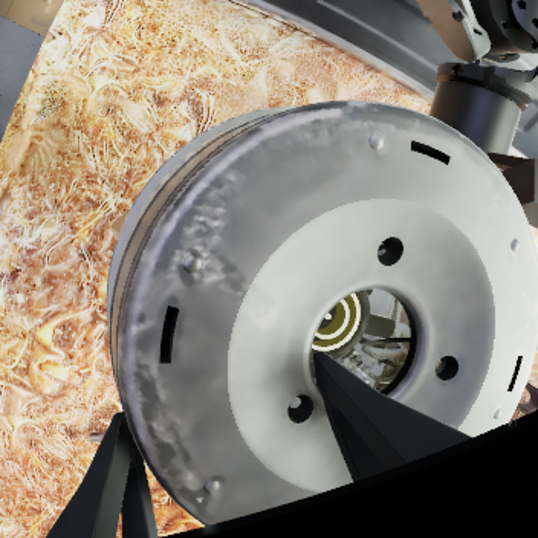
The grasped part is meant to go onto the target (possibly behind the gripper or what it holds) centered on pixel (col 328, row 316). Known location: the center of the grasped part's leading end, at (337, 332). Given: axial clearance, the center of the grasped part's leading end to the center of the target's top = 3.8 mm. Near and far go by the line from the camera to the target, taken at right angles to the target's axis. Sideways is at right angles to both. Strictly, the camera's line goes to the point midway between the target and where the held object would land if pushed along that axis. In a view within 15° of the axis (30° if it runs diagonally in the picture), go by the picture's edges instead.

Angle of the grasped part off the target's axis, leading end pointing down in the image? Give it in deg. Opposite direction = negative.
1
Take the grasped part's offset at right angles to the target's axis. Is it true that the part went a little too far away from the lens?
Yes
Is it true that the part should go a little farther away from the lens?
No
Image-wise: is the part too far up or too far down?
Too far down
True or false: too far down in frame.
True
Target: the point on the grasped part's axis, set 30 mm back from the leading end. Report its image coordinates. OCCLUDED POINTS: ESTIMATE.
(381, 358)
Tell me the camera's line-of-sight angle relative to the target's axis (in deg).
29 deg
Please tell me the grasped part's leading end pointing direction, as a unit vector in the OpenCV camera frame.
[-0.37, -0.32, 0.88]
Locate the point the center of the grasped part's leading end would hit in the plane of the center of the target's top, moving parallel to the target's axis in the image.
(332, 329)
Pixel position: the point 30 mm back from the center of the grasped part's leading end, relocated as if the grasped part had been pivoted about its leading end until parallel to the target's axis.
(381, 360)
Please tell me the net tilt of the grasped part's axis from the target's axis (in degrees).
1 deg
